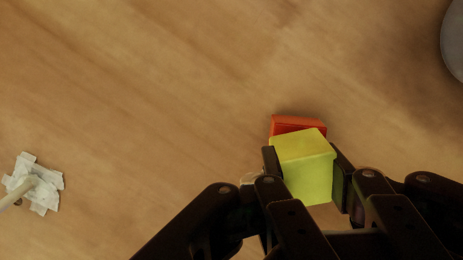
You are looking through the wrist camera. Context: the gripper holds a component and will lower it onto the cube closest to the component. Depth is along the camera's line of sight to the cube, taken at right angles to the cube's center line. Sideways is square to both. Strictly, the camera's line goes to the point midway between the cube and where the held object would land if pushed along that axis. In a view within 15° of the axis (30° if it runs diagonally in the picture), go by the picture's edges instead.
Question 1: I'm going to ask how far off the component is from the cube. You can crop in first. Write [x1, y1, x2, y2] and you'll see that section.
[210, 80, 340, 210]
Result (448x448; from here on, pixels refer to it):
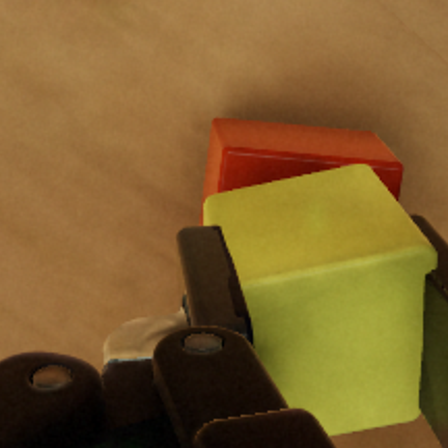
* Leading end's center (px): [284, 253]
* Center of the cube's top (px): [301, 241]
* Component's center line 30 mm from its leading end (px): [324, 340]
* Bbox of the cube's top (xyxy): [202, 147, 406, 332]
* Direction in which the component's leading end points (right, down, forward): [0.00, -0.35, 0.94]
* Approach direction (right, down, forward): [0.06, -0.24, 0.97]
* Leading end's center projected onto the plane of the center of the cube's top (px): [277, 236]
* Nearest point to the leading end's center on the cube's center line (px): [310, 258]

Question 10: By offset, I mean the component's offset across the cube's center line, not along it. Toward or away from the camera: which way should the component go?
Away from the camera

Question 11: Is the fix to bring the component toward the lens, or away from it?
Away from the lens, 2.8 mm.

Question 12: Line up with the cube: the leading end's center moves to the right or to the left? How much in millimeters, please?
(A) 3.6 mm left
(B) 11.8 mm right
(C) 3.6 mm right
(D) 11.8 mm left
C

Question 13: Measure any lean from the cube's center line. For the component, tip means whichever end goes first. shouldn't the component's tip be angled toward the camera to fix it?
no

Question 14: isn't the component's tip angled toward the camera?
yes
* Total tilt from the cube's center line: 8°
